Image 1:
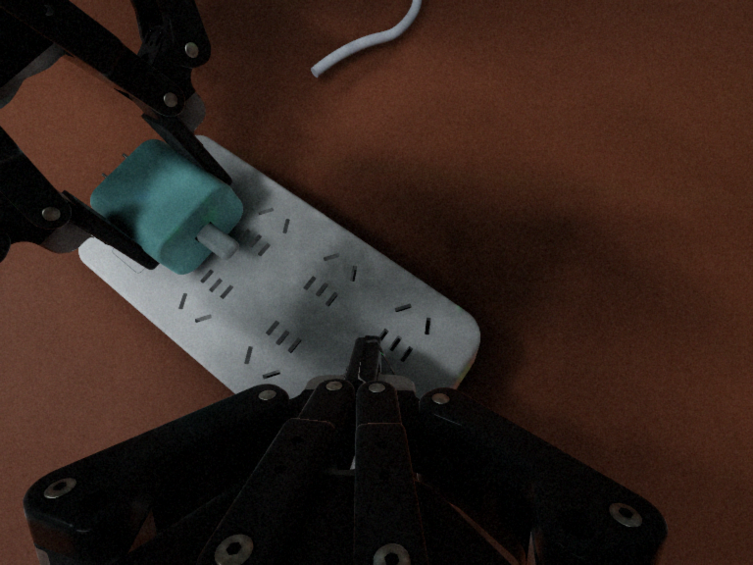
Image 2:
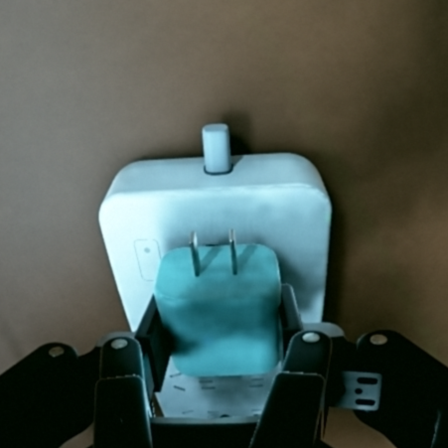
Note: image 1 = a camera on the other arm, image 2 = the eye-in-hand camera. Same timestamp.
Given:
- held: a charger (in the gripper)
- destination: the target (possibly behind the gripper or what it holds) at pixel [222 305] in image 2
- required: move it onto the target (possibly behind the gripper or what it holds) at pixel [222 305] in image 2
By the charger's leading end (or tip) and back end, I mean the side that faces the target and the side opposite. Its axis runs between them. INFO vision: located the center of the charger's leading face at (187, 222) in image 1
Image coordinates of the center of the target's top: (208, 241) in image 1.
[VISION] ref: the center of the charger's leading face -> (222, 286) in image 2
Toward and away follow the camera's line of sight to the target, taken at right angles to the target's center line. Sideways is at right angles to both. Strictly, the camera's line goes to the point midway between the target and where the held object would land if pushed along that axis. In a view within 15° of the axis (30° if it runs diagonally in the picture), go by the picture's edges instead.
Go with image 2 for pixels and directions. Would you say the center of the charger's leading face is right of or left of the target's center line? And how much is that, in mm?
Left, 0.2 mm

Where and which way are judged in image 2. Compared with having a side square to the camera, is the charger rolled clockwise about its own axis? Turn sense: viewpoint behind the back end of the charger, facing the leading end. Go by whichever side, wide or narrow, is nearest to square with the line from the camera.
No

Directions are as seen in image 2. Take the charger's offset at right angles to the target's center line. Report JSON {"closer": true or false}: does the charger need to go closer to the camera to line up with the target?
{"closer": false}

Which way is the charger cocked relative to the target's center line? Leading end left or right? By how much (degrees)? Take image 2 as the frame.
0 deg
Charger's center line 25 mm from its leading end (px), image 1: (156, 194)
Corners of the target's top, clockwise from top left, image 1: (66, 248), (192, 126), (356, 234), (229, 389)
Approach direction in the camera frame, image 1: [0.06, 0.33, 0.94]
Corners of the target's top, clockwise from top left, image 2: (92, 198), (333, 185), (316, 372), (148, 380)
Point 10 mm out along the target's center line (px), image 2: (222, 322)
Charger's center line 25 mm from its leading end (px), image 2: (221, 333)
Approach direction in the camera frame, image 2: [-0.06, -0.47, 0.88]
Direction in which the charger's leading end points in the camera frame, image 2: [-0.05, -0.47, 0.88]
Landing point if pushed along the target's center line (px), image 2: (222, 281)
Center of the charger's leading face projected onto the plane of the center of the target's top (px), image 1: (190, 225)
